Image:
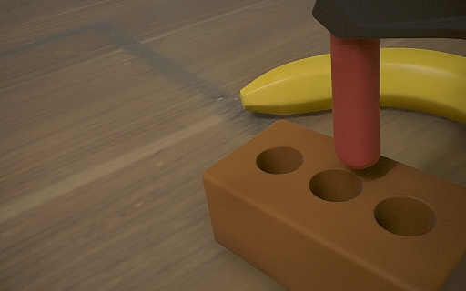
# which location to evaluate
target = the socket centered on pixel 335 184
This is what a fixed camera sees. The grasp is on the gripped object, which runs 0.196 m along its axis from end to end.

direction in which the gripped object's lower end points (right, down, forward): [0.11, 0.81, 0.58]
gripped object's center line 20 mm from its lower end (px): x=359, y=118
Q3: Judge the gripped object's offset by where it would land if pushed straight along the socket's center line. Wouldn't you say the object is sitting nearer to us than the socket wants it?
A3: No
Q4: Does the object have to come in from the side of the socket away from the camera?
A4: Yes
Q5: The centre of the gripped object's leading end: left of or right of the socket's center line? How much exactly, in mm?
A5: 7.6 mm right
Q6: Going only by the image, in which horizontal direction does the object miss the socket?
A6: Rightward
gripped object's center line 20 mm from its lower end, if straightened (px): x=359, y=117
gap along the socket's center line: 6.1 mm
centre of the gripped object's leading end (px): x=357, y=162
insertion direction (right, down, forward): [0.12, 0.82, 0.56]
